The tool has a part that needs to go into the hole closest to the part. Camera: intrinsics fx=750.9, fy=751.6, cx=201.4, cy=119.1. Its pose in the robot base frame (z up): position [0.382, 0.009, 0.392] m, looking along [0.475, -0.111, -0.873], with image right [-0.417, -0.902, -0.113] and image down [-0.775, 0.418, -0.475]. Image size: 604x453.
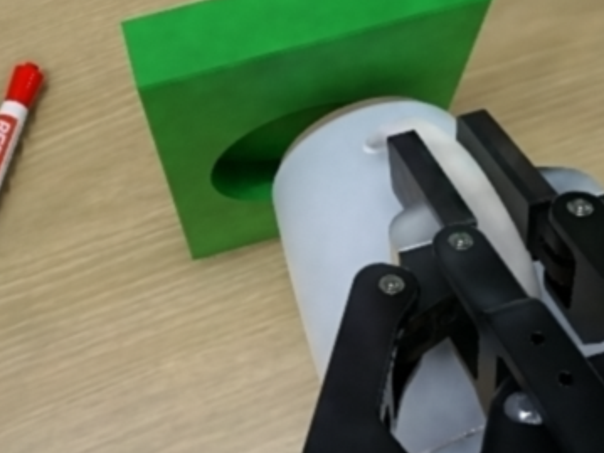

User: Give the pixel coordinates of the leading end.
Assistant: [360, 157]

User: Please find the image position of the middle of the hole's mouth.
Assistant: [303, 155]

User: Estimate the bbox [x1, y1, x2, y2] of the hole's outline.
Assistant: [211, 101, 395, 200]

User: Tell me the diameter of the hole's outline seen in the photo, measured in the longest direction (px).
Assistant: 195 px

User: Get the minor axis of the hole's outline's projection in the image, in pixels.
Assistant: 80 px

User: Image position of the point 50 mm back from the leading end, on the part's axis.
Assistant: [408, 260]

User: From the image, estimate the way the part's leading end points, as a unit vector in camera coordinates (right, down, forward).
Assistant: [-0.22, -0.72, 0.66]

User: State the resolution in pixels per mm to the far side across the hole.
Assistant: 1.0

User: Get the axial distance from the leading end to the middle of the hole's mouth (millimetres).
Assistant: 13 mm

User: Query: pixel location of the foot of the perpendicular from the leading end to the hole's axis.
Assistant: [313, 182]

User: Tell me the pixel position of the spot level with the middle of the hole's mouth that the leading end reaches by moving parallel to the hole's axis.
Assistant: [349, 129]

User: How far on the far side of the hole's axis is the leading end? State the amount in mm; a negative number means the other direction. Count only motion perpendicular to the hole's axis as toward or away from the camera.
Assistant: -9

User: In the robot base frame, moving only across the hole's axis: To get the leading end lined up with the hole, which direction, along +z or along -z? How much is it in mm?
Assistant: -z, 13 mm

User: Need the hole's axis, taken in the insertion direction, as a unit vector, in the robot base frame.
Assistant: [0.98, -0.18, 0.00]

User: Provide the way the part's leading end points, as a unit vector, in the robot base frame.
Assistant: [0.96, -0.18, -0.21]

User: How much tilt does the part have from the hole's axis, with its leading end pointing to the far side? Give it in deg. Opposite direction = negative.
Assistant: 12

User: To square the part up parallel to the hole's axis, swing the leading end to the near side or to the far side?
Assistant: Near side
